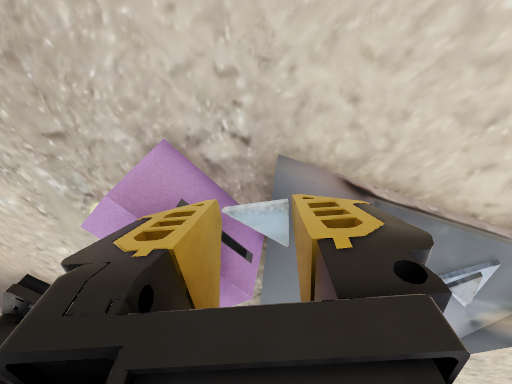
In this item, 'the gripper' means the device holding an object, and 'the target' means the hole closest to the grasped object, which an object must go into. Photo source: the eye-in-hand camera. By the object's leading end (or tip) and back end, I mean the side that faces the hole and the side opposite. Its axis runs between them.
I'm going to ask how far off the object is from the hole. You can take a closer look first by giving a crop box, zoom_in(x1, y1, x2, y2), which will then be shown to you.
zoom_in(160, 160, 330, 330)
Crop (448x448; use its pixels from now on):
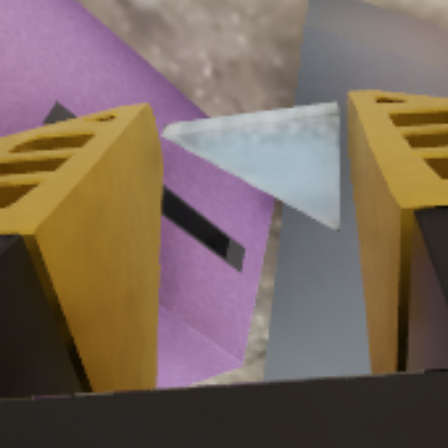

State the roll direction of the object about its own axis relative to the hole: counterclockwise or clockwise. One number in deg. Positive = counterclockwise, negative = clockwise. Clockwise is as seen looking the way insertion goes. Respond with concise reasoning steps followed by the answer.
Across its leading end, its midline runs from (162, 130) to (338, 226)
Matched to the hole, that would run from (164, 122) to (338, 235)
So it's rolled about 7° counterclockwise
Answer: 7

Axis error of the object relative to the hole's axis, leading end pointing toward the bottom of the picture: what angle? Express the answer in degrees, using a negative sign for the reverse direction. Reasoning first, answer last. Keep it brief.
Leading end at (255, 181)
20 mm back along its center line: (322, 120)
If it were straight, that would be at (333, 137)
The difference has a component of 20.0 px toward the top of the picture
At about 5.54 px/mm, that's 20.0 / 5.54 = 3.6 mm
Its back end leans asin(3.6 / 20) = 10° that way, so its leading end points toward the bottom of the picture
Answer: 10

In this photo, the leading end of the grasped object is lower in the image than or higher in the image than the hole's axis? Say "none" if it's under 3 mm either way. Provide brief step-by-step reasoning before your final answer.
Leading end at (255, 181), hole at (153, 192)
Gap along the axis ≈ 24.7 mm
Pushed straight in, it lands at (175, 226)
Its miss has a component of 41.4 px toward the bottom of the picture
Scale that way ≈ 4.63 px/mm
Offset = 41.4 / 4.63 = 8.9 mm
Answer: lower

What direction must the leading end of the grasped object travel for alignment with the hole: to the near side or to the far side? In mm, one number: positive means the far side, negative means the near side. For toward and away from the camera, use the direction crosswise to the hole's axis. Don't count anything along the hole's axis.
-0.8
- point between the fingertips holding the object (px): (252, 132)
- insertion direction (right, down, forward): [-0.70, 0.47, 0.53]
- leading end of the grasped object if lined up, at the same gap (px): (230, 143)
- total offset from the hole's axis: 9.0 mm
